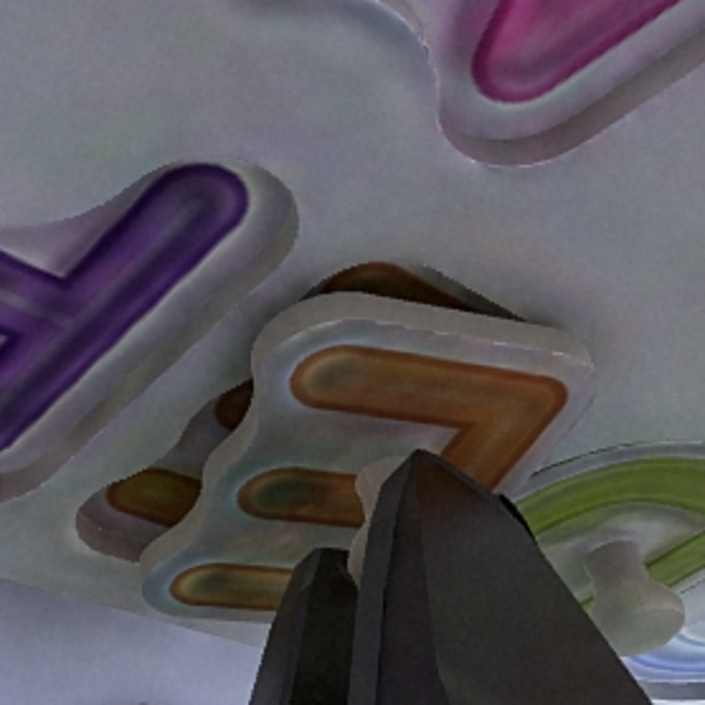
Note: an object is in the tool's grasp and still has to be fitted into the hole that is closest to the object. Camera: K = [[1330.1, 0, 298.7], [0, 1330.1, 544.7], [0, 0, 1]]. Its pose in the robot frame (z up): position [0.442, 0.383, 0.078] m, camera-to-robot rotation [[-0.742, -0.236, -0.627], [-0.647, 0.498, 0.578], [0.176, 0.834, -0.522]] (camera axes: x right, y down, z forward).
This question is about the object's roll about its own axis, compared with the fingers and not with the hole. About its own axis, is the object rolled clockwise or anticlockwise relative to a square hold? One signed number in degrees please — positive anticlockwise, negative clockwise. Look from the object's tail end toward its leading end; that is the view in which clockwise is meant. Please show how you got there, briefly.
Across its leading end, its midline runs from [190, 455] to [489, 490]
Square in the fingers, that would run from [211, 428] to [464, 513]
So it's rolled about 15° anticlockwise
Answer: 15
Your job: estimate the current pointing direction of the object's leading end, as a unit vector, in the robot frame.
[-0.01, 0.00, -1.00]
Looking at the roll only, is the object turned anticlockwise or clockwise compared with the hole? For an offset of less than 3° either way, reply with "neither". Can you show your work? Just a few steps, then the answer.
Across its leading end, its midline runs from [190, 455] to [489, 490]
Matched to the hole, that would run from [216, 423] to [459, 517]
So it's rolled about 18° anticlockwise
Answer: Anticlockwise
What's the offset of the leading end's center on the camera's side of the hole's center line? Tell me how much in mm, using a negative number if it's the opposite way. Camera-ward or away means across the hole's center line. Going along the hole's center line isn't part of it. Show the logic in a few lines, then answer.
Leading end at [347, 474], hole at [324, 456]
Gap along the axis ≈ 2.3 mm
Pushed straight in, it lands at [342, 454]
Its miss has a component of 2.3 px further from the camera
Scale that way ≈ 6.14 px/mm
Offset = 2.3 / 6.14 = 0.4 mm
Answer: -0.4
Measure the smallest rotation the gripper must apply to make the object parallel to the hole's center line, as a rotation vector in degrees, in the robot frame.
[0, -1, 0]
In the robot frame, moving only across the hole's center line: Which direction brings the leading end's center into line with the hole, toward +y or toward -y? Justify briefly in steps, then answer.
Move to the right ≈ -1.7 mm, along [-0.64, -0.77, 0.00]
Move further from the camera ≈ -0.4 mm, along [-0.77, 0.64, 0.00]
y: -1.7 × -0.77 + -0.4 × 0.64 = 1.1 mm
Answer: +y
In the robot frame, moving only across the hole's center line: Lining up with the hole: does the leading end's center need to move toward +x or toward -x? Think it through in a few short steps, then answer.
Move to the right ≈ -1.7 mm, along [-0.64, -0.77, 0.00]
Move further from the camera ≈ -0.4 mm, along [-0.77, 0.64, 0.00]
x: -1.7 × -0.64 + -0.4 × -0.77 = 1.4 mm
Answer: +x
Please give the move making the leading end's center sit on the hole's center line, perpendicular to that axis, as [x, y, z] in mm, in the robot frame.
[1.4, 1.1, 0.0]
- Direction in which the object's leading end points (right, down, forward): [-0.17, -0.83, 0.53]
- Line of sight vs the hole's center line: 55°
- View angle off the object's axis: 56°
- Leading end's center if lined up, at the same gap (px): [328, 476]
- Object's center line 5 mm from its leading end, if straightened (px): [358, 518]
